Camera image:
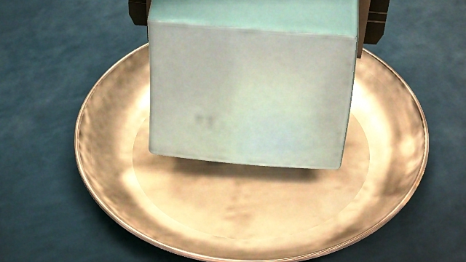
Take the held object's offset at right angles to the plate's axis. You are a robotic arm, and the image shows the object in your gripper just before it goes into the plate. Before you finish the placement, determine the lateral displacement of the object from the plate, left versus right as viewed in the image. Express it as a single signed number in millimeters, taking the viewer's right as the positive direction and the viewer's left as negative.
-1 mm
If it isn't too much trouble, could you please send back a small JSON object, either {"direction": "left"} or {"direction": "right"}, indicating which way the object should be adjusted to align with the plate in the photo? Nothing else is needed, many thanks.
{"direction": "right"}
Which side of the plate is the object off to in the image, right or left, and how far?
Left, 1 mm
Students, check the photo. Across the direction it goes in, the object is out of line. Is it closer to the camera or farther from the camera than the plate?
Farther
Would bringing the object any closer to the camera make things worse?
No
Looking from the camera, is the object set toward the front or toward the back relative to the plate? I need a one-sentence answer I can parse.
It is set toward the back.
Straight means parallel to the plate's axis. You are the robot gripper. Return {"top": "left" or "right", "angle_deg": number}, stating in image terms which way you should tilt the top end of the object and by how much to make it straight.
{"top": "left", "angle_deg": 2.0}
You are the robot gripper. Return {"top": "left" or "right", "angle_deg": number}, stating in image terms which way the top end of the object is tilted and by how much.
{"top": "right", "angle_deg": 2.0}
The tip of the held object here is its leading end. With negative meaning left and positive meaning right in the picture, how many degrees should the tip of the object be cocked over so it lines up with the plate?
2.0°
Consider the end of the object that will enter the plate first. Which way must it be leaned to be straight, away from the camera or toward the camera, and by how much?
Toward the camera, 2.9°
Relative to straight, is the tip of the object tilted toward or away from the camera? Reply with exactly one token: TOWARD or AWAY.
AWAY
